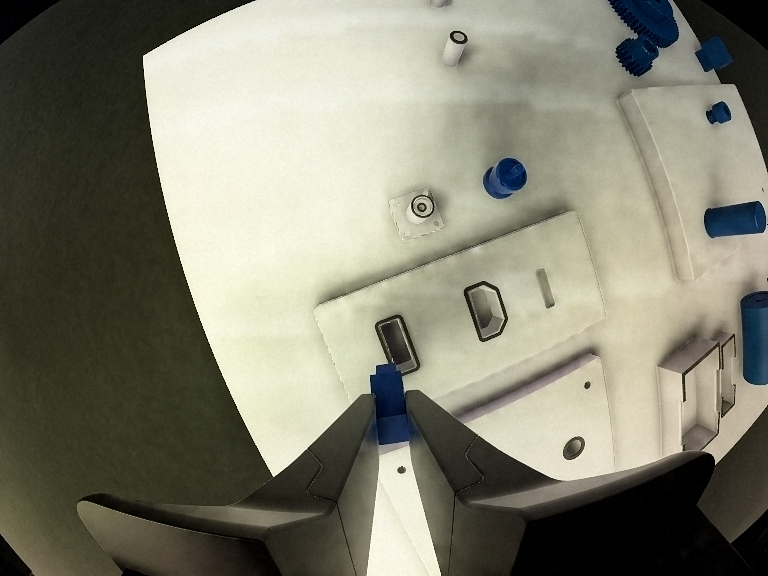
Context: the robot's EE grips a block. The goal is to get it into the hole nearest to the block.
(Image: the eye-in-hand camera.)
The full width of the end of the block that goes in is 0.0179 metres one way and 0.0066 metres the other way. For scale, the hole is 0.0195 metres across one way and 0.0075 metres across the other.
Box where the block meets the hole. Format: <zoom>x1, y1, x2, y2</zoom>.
<zoom>300, 300, 470, 470</zoom>
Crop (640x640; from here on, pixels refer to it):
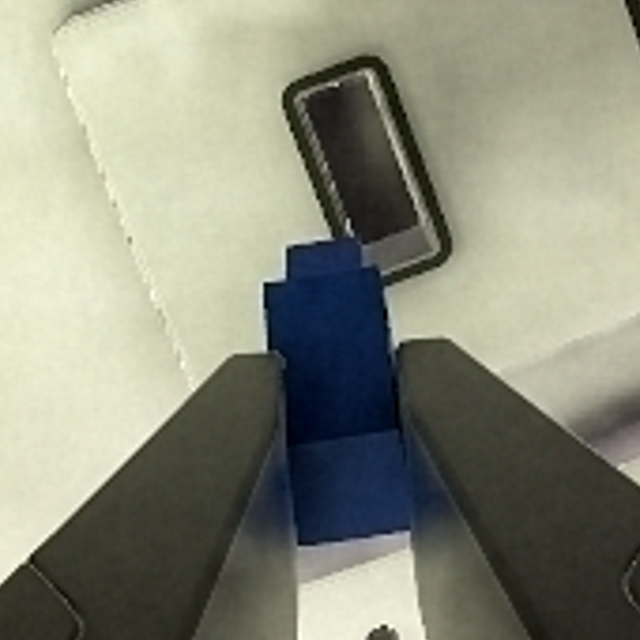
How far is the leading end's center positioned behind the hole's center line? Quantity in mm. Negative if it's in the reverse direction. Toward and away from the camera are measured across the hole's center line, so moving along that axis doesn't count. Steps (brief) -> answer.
Leading end at (339, 327), hole at (368, 175)
Gap along the axis ≈ 12.9 mm
Pushed straight in, it lands at (331, 287)
Its miss has a component of 95.7 px away from the viewer
Scale that way ≈ 9.63 px/mm
Offset = 95.7 / 9.63 = 9.9 mm
So: 9.9
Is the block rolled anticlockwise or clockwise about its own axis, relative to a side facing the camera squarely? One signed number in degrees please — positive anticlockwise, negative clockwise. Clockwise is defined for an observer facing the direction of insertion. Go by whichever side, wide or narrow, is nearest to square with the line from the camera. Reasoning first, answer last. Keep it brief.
Across its leading end, its midline runs from (304, 333) to (375, 321)
Square to the camera, that would run from (303, 329) to (376, 325)
So it's rolled about 7° anticlockwise
So: 7
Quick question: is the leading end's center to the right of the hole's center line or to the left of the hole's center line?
left
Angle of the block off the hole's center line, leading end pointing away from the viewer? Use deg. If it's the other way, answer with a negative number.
-9
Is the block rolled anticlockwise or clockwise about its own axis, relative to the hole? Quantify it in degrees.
10 degrees clockwise
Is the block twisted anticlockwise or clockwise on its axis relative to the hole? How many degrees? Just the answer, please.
10 degrees clockwise
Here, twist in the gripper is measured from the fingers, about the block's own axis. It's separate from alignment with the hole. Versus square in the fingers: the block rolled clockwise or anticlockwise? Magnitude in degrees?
6 degrees anticlockwise
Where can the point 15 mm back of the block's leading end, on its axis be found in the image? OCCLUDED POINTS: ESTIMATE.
(344, 414)
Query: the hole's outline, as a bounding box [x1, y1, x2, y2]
[298, 71, 437, 276]
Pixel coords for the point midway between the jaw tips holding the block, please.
(331, 406)
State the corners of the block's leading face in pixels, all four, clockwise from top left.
(286, 246), (359, 234), (390, 403), (321, 414)
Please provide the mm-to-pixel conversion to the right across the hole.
10.1
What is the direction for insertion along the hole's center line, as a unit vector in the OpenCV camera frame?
[-0.05, -0.04, 1.00]
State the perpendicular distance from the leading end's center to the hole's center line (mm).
12.1
